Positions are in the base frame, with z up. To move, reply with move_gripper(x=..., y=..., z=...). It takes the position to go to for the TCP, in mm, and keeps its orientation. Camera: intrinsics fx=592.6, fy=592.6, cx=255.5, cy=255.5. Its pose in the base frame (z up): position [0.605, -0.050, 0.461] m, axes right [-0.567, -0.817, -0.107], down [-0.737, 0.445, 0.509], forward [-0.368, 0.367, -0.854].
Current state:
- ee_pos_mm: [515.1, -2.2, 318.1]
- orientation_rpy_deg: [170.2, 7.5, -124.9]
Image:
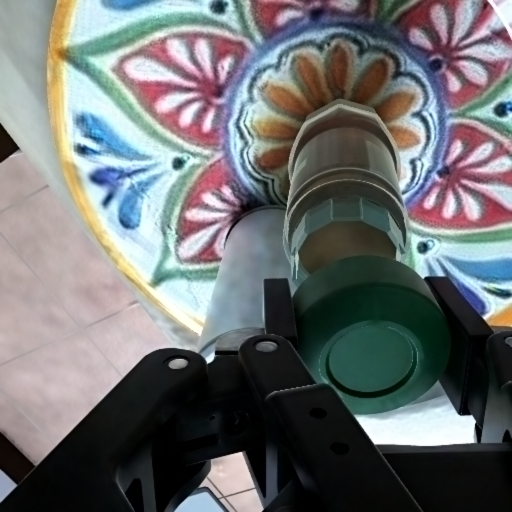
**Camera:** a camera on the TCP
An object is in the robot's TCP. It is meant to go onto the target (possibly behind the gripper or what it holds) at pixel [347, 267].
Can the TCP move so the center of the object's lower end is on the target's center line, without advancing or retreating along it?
move_gripper(x=519.3, y=-1.5, z=318.1)
